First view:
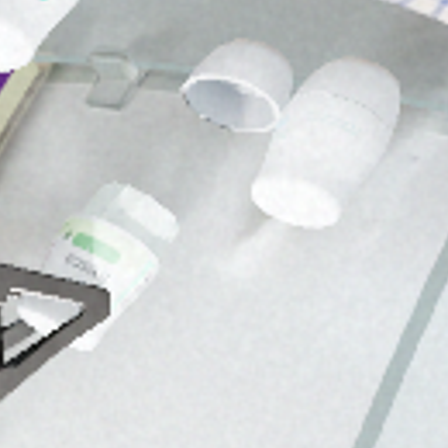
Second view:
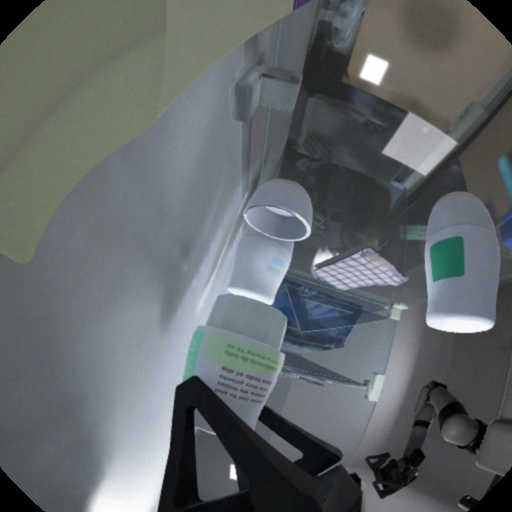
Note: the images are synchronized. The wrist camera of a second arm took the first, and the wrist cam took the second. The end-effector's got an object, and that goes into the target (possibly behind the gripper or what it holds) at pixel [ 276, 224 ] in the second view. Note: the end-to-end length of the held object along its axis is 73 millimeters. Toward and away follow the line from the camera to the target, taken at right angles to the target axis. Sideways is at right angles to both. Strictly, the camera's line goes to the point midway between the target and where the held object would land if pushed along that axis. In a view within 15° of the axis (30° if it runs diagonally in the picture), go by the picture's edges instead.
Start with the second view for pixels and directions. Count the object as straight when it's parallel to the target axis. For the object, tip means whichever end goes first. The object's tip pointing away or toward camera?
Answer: away
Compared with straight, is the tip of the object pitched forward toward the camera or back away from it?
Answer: The tip is pitched back away from the camera.
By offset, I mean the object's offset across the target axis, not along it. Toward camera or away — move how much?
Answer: 16 mm away from the camera.
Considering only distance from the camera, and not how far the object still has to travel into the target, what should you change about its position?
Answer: Move it farther from the camera
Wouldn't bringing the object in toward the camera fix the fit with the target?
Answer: No
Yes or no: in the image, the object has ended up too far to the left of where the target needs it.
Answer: No
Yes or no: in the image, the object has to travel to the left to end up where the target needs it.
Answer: Yes
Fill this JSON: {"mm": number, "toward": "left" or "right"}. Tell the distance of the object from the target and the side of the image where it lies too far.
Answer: {"mm": 2, "toward": "right"}
